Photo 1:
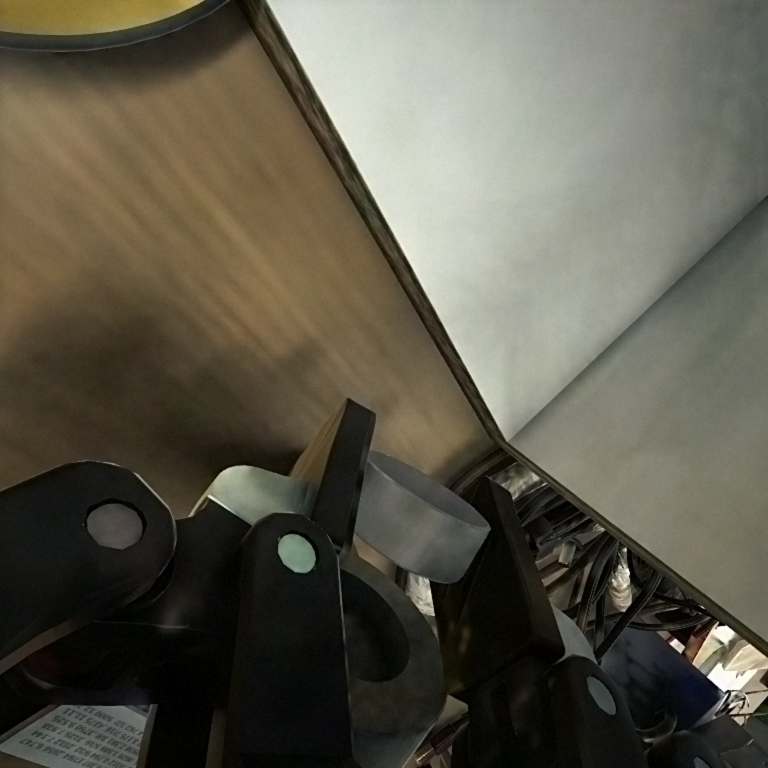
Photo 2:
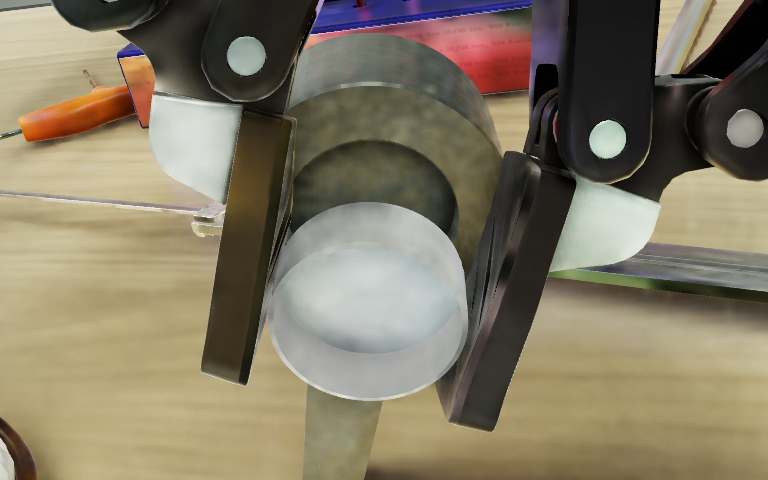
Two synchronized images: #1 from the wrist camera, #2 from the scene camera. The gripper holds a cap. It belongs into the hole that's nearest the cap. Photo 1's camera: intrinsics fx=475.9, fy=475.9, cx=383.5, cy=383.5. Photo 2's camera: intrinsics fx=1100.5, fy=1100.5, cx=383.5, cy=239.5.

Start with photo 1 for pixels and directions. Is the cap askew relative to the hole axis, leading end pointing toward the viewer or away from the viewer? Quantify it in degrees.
7° toward
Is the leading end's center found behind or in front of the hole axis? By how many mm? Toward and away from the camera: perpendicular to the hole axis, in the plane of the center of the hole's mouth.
0.3 mm behind
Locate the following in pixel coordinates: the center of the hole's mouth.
(346, 615)
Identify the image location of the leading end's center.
(395, 538)
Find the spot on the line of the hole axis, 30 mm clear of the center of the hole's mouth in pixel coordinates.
(427, 490)
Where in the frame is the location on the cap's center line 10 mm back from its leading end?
(422, 493)
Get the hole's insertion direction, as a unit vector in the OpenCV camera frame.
[-0.51, 0.85, 0.15]
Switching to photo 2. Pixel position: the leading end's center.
(370, 278)
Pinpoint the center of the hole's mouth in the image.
(370, 222)
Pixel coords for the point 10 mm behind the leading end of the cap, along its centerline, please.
(368, 319)
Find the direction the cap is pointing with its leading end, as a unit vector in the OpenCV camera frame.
[0.02, -0.55, 0.83]
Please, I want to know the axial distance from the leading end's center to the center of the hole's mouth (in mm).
18.6
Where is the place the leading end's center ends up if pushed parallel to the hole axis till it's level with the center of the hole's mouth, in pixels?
(369, 223)
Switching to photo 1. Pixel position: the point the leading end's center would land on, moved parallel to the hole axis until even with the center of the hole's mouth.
(346, 614)
